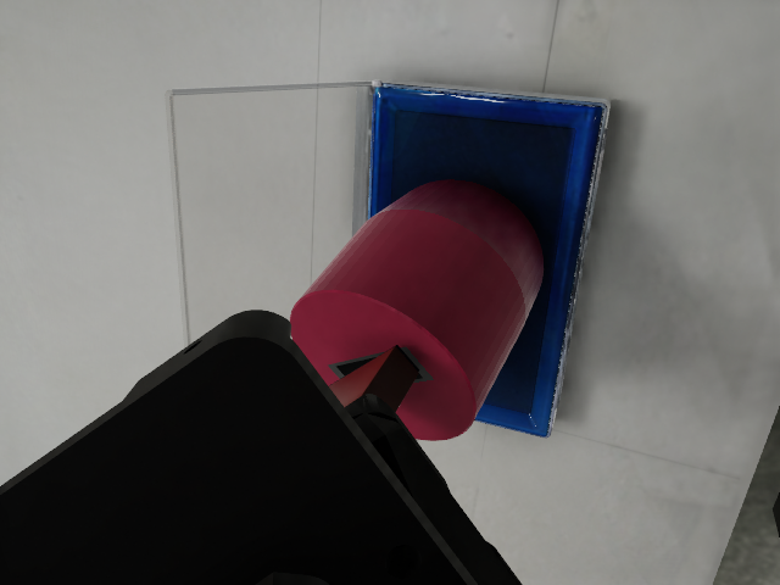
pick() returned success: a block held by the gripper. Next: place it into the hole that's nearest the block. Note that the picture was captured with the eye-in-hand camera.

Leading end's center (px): [372, 377]
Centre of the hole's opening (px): [377, 371]
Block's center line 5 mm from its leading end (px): [365, 388]
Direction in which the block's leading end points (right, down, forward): [0.38, -0.49, 0.79]
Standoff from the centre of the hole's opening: 6.9 mm
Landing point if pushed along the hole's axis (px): [383, 361]
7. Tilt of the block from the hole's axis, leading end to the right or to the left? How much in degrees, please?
0°
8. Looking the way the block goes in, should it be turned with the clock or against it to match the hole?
With it
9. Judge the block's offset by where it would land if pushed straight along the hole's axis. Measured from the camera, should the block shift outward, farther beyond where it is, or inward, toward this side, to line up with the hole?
Outward
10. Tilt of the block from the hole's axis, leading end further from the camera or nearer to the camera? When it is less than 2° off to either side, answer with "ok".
Further
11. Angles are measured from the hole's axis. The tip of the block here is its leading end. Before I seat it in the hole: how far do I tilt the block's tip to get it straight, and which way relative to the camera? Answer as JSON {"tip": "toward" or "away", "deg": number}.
{"tip": "toward", "deg": 16}
